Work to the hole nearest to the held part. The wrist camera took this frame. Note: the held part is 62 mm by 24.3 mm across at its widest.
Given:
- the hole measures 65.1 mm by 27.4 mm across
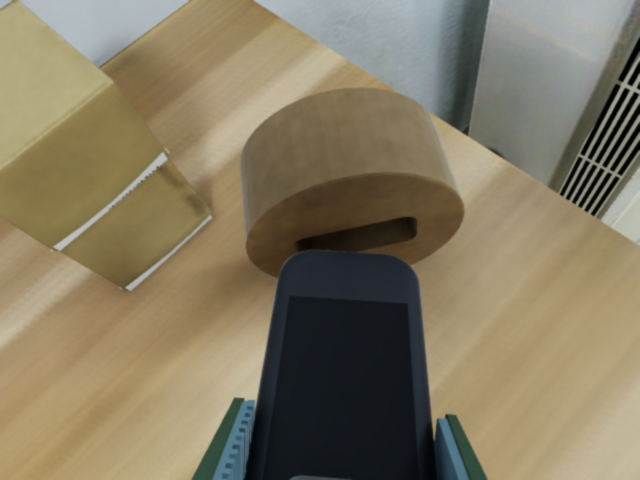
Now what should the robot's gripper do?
Swing the held part's rear end 10° to the right and 17° further from the camera, pivoting on its leading end. Twist it 11° anticlockwise, as seen from its rear end. Shift the held part 5.6 mm to the right and 19.4 mm further from the camera. Then push it straight in.
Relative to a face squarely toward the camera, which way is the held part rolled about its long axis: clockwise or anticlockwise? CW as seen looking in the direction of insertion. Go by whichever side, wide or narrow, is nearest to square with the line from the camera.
clockwise
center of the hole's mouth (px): (355, 240)
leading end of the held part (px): (348, 263)
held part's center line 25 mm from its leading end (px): (347, 307)
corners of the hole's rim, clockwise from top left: (289, 241), (417, 214), (416, 239), (301, 263)
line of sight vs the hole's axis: 63°
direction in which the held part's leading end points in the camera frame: [0.07, -0.72, 0.69]
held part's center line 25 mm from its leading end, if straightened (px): (358, 313)
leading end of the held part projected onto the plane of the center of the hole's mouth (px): (341, 224)
